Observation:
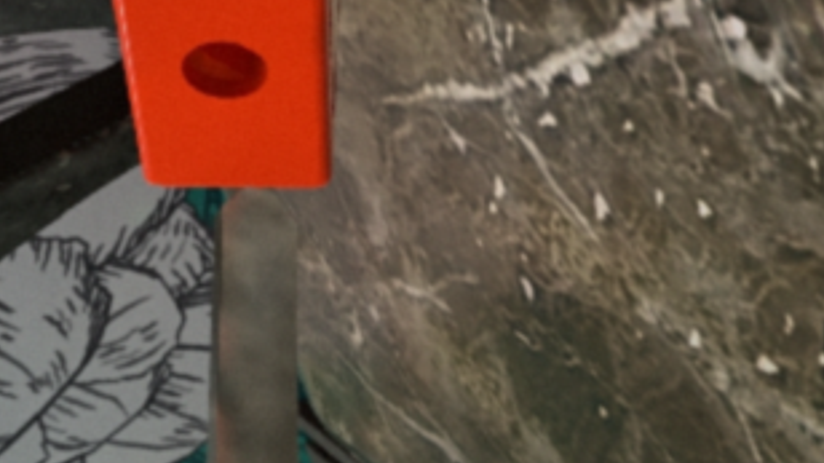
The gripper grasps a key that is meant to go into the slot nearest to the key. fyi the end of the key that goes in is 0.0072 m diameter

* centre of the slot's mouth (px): (224, 70)
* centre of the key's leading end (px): (256, 193)
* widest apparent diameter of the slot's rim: 87 px
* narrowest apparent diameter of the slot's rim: 57 px
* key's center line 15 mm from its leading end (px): (253, 340)
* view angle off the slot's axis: 49°
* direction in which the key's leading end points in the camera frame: [0.00, -0.75, 0.66]
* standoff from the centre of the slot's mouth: 14 mm
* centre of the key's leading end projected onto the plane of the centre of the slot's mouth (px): (264, 73)
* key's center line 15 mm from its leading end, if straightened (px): (245, 337)

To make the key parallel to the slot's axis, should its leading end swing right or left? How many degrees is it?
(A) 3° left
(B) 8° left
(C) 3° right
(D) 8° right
C

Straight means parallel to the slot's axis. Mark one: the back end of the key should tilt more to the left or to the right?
left

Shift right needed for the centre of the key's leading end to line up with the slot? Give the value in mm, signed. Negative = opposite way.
-4

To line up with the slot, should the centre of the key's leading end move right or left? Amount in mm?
4 mm left

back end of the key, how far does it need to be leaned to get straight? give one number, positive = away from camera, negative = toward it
-2°
